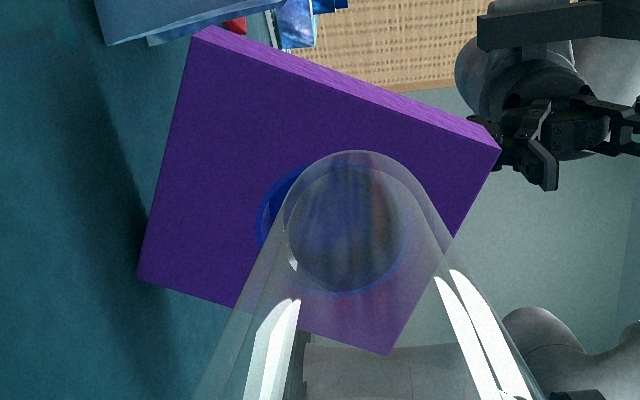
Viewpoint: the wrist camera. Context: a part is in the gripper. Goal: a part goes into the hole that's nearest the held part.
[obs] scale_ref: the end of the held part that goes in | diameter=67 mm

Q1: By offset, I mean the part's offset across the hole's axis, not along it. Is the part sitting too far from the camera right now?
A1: No
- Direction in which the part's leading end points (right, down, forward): [0.05, -0.26, 0.96]
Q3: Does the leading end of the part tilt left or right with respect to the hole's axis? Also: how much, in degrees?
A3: 0°
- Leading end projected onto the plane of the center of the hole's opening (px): [355, 213]
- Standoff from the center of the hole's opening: 9 mm
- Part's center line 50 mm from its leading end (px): [357, 264]
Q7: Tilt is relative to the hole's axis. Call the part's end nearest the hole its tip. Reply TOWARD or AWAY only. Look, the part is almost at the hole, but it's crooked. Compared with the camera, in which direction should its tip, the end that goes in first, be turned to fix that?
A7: TOWARD
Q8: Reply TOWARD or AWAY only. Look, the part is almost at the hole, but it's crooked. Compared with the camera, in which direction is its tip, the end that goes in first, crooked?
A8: AWAY
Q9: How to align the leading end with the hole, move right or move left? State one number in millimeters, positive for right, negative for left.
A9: -11
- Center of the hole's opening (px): [332, 233]
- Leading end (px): [355, 222]
